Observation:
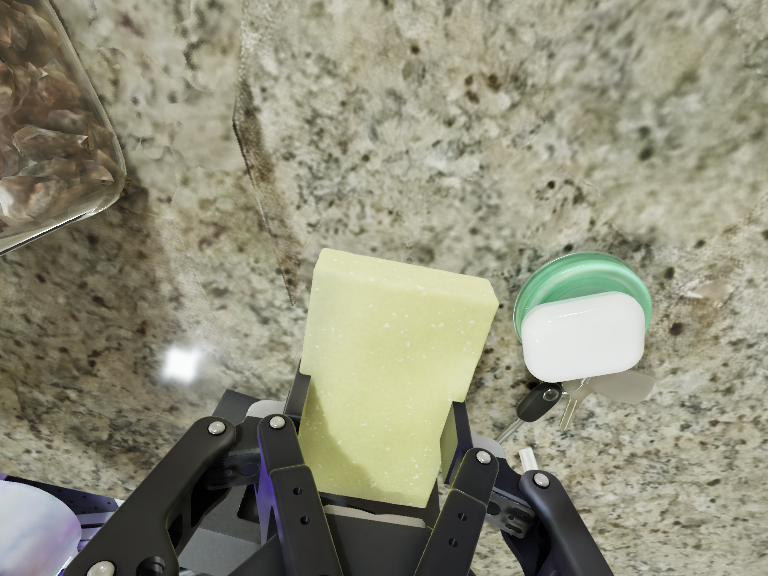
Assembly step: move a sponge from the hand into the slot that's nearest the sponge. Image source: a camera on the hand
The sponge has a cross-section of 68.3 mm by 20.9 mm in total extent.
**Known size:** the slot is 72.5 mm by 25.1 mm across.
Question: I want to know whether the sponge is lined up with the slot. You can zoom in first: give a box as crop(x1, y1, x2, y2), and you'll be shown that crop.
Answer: crop(100, 146, 530, 576)
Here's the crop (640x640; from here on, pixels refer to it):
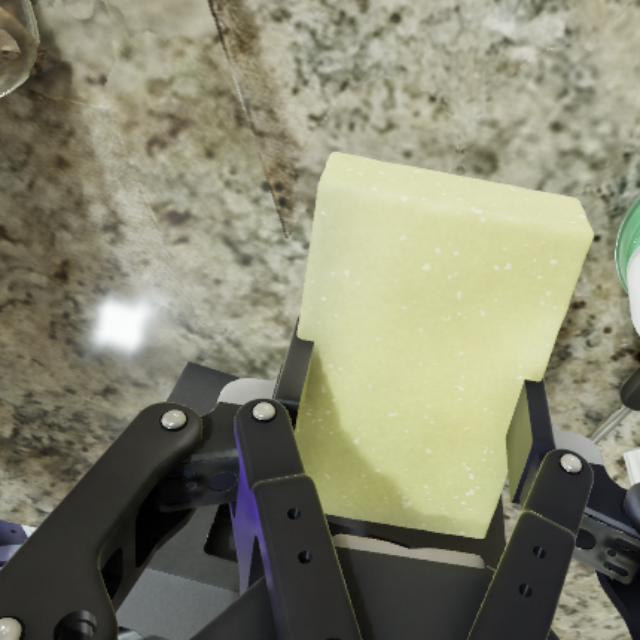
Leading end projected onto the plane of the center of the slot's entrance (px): (347, 567)
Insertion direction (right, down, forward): [-0.36, 0.84, 0.42]

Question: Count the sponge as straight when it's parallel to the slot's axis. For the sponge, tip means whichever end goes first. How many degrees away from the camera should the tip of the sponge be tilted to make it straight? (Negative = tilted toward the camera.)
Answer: -3°

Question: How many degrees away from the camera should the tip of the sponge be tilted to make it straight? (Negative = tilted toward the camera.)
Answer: -3°
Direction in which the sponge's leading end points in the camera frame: [-0.19, 0.87, 0.44]
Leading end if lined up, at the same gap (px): (345, 479)
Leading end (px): (382, 498)
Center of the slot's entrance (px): (313, 549)

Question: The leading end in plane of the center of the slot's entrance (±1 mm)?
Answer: No

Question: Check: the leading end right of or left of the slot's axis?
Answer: Right

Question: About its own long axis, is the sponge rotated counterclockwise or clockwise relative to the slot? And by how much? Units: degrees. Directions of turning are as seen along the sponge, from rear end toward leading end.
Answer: Counterclockwise, 1°
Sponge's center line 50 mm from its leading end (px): (410, 382)

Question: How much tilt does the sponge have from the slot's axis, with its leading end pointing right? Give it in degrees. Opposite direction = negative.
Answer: 9

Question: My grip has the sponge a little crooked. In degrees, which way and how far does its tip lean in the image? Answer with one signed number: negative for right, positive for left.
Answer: -9°

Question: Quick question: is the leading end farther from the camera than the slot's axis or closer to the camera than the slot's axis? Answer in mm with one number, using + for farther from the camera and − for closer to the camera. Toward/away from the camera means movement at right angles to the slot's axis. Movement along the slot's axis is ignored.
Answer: 0.0
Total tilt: 10°
